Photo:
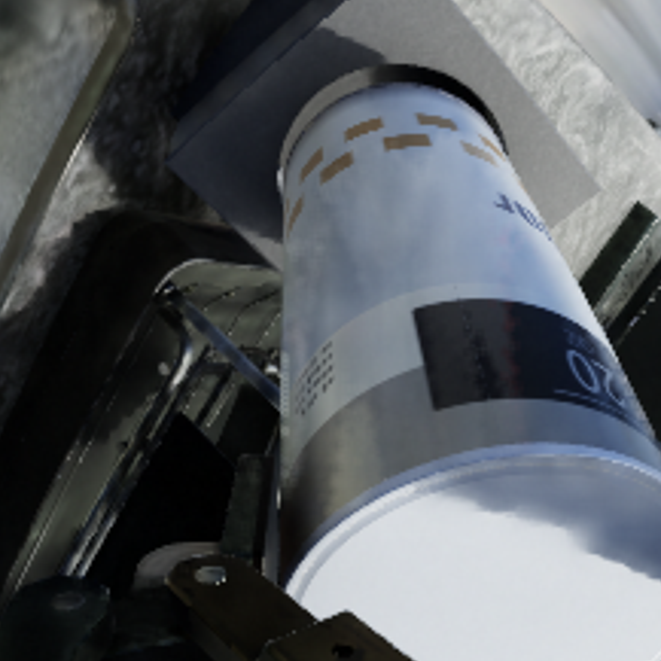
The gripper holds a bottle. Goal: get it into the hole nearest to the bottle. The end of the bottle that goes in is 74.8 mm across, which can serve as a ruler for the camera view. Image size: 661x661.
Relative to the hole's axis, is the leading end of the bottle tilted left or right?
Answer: Right
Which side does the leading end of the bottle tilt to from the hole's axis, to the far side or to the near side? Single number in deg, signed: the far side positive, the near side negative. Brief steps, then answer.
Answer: Leading end at [396, 190]
50 mm back along its center line: [414, 261]
If it were straight, that would be at [416, 252]
The difference has a component of 8.1 px to the far side
At about 3.21 px/mm, that's 8.1 / 3.21 = 2.5 mm
Its tail end leans asin(2.5 / 50) = 3° that way, so its leading end points to the near side
Answer: -3
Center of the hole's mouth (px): [395, 176]
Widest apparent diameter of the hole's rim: 231 px
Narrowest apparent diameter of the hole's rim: 214 px
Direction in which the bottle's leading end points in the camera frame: [-0.04, -0.60, 0.80]
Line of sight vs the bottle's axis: 24°
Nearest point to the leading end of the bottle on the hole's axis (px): [400, 190]
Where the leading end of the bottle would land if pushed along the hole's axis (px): [391, 176]
